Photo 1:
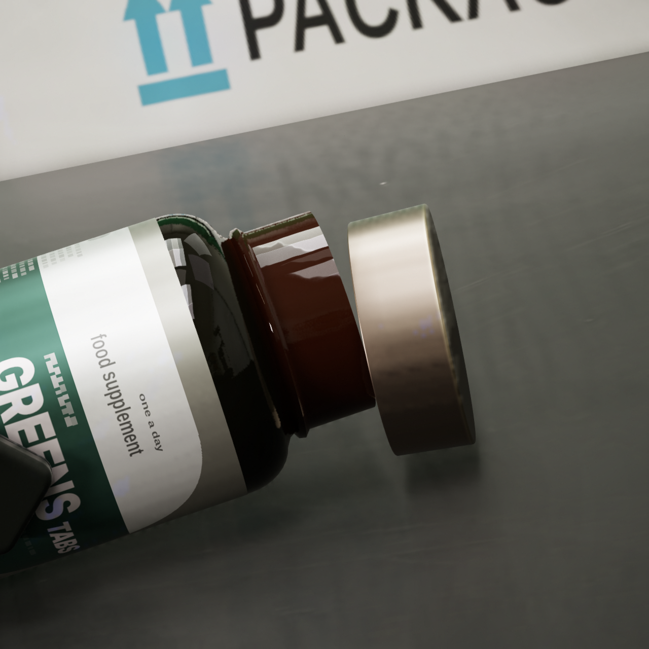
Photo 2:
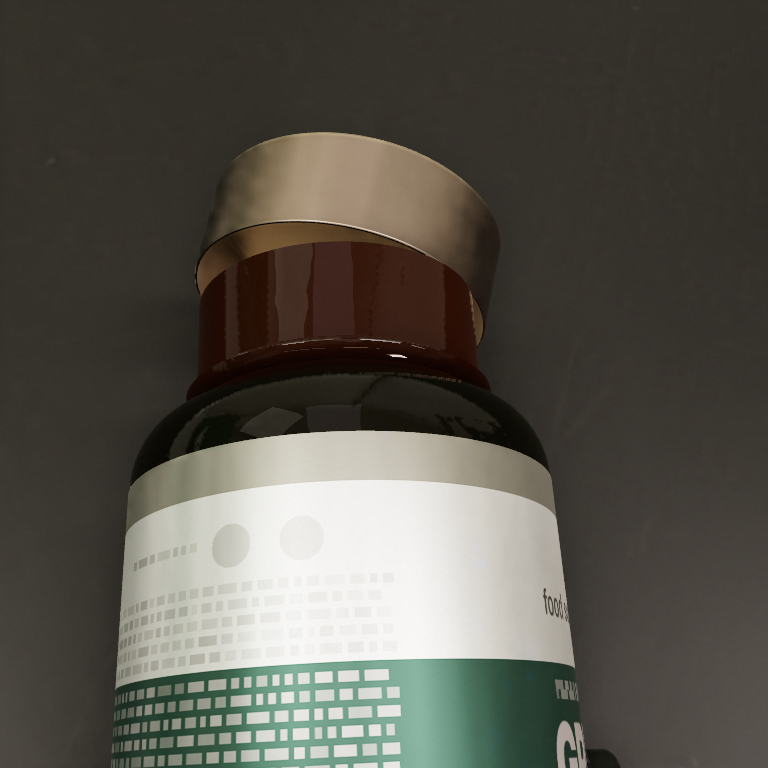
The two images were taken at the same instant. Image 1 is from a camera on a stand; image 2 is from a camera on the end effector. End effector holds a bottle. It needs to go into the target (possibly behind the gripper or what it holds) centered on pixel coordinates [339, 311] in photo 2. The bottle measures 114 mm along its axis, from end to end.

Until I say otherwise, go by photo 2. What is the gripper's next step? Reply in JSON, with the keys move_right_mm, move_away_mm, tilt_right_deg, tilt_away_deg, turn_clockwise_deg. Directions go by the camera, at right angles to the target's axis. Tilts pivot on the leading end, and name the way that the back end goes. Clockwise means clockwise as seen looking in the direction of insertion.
{"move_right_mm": 0.3, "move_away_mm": 8.6, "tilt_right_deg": -13, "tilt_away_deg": -2, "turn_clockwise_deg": 0}
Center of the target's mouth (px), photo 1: (374, 339)
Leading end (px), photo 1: (341, 309)
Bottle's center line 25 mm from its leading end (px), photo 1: (233, 345)
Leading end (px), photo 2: (337, 313)
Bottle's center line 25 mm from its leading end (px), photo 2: (341, 455)
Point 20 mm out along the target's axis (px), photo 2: (316, 411)
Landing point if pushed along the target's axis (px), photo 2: (343, 286)
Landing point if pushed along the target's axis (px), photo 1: (365, 304)

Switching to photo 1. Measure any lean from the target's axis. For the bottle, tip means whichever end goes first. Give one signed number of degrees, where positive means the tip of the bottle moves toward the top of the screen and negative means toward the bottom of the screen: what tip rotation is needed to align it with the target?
-7.0

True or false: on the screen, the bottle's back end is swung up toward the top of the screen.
False

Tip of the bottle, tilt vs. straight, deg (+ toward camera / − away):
-10.9°

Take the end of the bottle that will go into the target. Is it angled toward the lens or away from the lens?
Away from the lens

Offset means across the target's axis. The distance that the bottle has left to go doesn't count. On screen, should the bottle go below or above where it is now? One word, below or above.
below

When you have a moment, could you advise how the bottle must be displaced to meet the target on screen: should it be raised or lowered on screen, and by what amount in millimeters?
Lowered, 7.9 mm
